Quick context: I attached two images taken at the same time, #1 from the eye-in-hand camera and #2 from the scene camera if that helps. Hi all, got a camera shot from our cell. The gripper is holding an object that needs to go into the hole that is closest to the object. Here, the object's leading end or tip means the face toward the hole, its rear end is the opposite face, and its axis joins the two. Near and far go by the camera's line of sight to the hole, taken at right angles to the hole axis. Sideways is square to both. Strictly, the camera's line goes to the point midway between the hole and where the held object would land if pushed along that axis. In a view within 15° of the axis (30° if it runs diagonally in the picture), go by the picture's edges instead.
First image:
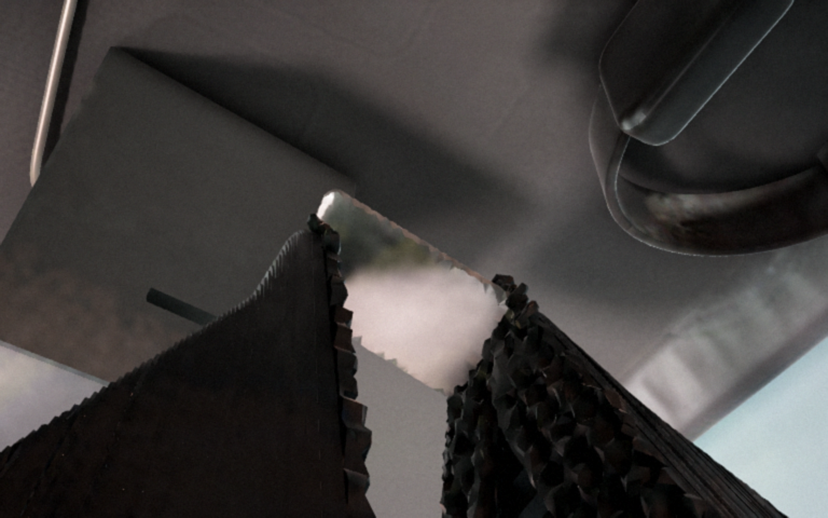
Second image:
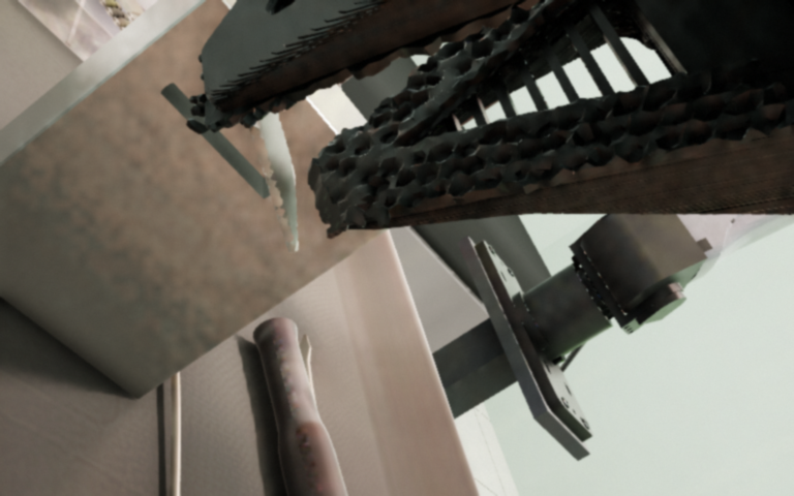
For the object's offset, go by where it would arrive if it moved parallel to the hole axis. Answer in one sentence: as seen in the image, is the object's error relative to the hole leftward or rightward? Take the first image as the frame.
Its error is rightward.
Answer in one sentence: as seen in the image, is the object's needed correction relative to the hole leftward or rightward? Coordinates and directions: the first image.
Its needed correction is leftward.
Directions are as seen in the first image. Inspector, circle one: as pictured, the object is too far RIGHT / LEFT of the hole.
Right
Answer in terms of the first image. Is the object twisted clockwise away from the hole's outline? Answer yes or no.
Yes
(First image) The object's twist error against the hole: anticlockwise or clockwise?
The twist error is clockwise.
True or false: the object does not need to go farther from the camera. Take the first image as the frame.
False
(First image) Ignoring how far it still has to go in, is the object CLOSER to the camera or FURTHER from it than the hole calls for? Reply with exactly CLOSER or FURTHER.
CLOSER
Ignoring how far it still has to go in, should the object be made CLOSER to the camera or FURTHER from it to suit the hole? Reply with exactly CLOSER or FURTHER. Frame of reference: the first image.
FURTHER
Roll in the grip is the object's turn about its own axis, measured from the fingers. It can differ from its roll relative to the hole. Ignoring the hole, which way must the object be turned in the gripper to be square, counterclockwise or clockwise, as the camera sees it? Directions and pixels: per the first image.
It must be turned counterclockwise in the gripper.
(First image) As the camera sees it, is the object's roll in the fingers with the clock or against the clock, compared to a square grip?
with the clock
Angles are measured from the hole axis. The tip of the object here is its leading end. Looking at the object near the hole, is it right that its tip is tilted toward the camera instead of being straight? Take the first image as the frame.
Yes
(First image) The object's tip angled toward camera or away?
toward
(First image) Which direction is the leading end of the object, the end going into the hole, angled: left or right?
right
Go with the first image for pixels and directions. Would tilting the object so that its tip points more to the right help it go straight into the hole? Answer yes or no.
no
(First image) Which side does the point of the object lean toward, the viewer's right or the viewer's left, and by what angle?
The viewer's right, 15.4°
